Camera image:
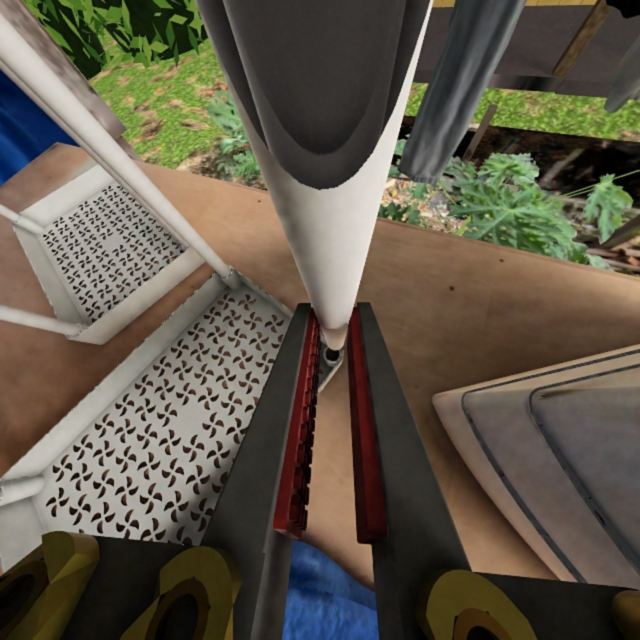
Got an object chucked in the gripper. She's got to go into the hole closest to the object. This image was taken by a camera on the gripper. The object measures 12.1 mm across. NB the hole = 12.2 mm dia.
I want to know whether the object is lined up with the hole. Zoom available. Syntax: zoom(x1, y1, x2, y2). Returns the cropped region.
zoom(270, 310, 370, 410)
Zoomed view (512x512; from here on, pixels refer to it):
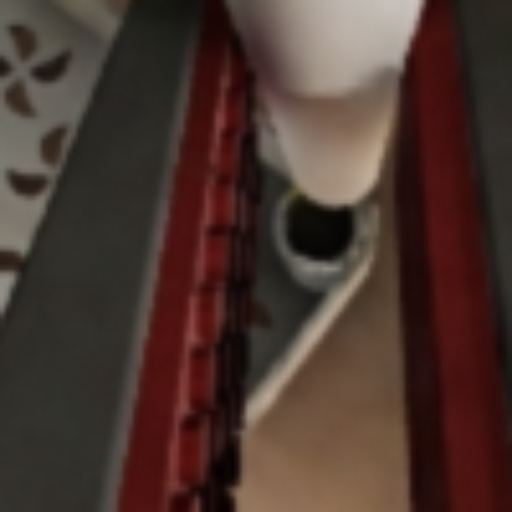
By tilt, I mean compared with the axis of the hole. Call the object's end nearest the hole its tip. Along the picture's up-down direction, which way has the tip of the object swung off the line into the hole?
Upward
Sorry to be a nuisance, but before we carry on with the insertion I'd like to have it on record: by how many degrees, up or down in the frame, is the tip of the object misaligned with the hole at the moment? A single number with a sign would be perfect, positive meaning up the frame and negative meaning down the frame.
+7°
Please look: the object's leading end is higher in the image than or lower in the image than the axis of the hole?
Higher
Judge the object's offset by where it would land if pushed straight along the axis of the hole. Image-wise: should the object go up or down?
Down
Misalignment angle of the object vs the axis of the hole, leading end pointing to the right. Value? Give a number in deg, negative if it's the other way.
-1
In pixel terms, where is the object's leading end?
(334, 163)
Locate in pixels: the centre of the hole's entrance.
(318, 224)
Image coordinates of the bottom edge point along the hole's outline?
(319, 261)
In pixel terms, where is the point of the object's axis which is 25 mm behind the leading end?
(333, 134)
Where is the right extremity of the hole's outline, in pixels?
(355, 224)
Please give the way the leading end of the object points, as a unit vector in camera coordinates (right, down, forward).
[0.08, 0.24, 0.97]
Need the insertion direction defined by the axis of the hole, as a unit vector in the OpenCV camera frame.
[0.11, 0.35, 0.93]
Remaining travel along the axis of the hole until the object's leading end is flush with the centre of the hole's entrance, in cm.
Hard to tell from nearly end-on: probably 2.5 to 4.4 cm. A look from the side would help.
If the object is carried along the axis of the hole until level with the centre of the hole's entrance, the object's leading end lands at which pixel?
(341, 212)
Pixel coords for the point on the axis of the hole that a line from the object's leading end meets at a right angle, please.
(307, 178)
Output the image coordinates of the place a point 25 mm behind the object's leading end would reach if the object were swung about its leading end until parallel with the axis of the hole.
(328, 110)
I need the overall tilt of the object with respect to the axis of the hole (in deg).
7
